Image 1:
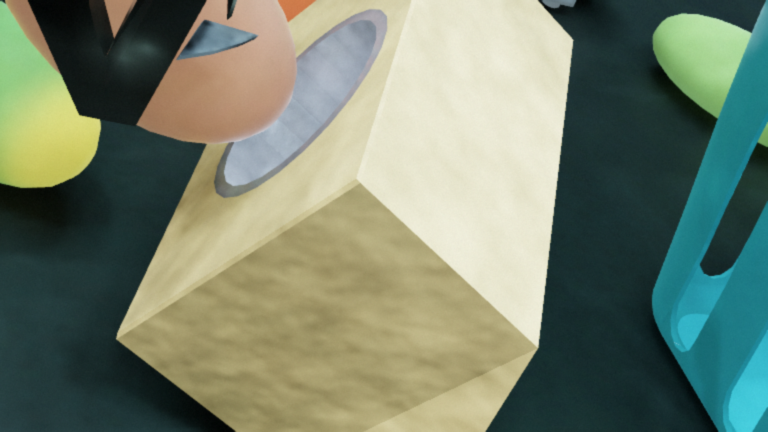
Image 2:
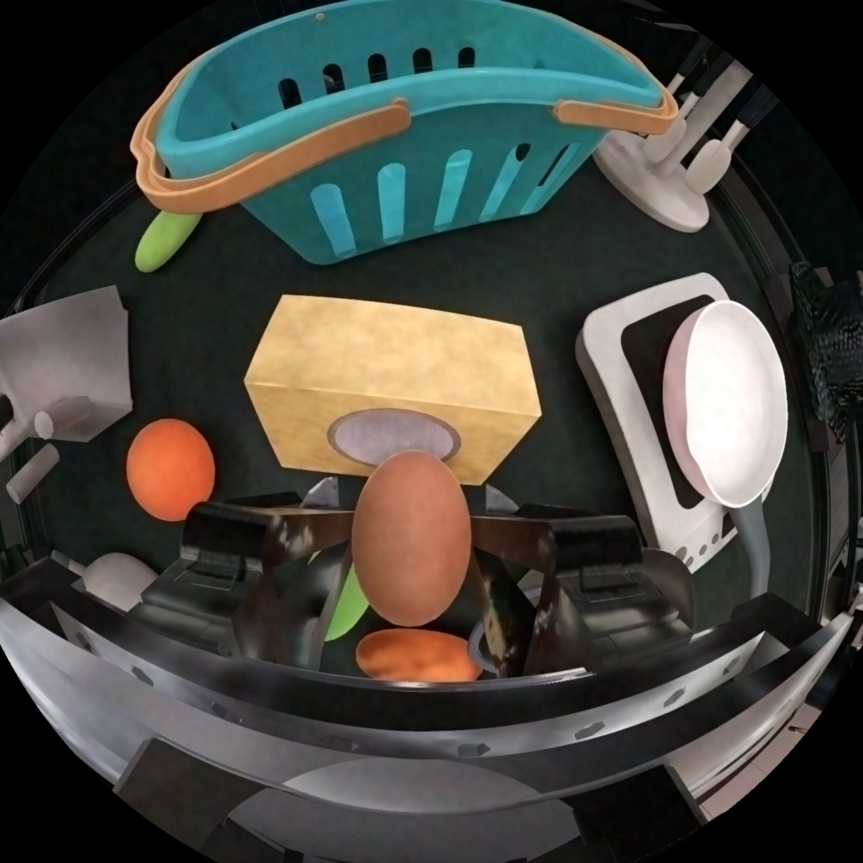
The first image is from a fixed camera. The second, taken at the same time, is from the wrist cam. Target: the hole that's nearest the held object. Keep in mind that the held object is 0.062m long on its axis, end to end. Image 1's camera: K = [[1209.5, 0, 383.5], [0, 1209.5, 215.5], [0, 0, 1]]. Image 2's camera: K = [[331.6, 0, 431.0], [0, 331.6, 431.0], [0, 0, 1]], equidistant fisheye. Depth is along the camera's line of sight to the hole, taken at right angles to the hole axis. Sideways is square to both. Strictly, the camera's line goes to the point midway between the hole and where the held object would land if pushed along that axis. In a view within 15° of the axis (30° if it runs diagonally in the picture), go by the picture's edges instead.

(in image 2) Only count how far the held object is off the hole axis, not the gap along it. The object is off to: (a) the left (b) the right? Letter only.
b

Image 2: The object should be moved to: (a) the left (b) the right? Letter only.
a

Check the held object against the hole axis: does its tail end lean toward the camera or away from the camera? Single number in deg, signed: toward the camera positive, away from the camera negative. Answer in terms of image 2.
-5

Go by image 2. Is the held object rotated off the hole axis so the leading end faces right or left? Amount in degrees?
0°
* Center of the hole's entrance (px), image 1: x=298, y=101
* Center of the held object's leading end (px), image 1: x=280, y=114
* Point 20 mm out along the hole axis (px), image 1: x=223, y=30
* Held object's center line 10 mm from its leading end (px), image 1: x=239, y=81
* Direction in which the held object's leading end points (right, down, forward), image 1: [0.73, 0.59, 0.34]
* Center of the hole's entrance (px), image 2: x=393, y=444
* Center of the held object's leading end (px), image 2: x=415, y=452
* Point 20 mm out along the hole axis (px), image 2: x=390, y=495
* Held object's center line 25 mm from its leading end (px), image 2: x=412, y=519
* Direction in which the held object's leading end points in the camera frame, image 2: [0.02, -0.90, 0.44]
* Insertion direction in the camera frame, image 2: [0.00, -0.86, 0.51]
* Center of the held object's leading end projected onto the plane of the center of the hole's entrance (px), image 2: x=415, y=445
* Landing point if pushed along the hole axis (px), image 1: x=290, y=124
